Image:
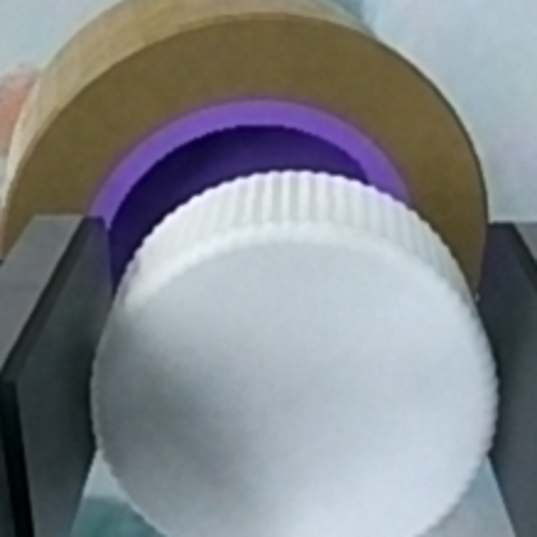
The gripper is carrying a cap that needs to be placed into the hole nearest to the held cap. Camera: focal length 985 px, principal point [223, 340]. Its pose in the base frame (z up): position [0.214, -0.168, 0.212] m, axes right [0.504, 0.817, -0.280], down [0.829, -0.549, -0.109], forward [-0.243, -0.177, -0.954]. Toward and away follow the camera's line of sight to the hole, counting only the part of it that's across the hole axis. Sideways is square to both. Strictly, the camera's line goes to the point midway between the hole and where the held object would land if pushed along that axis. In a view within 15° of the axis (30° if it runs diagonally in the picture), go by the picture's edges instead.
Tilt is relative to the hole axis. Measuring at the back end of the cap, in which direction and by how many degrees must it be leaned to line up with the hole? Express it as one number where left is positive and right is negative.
-10°
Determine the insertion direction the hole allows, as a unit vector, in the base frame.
[-0.69, 0.00, -0.73]
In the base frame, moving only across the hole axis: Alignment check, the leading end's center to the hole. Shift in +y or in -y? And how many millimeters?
-y, 2.0 mm
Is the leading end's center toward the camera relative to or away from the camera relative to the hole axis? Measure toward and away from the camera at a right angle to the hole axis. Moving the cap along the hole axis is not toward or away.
Toward
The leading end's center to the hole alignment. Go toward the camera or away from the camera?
Away
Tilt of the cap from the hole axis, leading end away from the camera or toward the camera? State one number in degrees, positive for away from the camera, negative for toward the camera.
7
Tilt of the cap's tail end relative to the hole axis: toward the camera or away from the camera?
Toward
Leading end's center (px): [291, 345]
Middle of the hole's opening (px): [251, 269]
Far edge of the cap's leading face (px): [343, 488]
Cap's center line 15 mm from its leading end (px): [291, 412]
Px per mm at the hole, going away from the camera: 6.4
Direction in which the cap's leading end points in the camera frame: [0.06, -0.44, 0.90]
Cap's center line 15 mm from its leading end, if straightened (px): [321, 419]
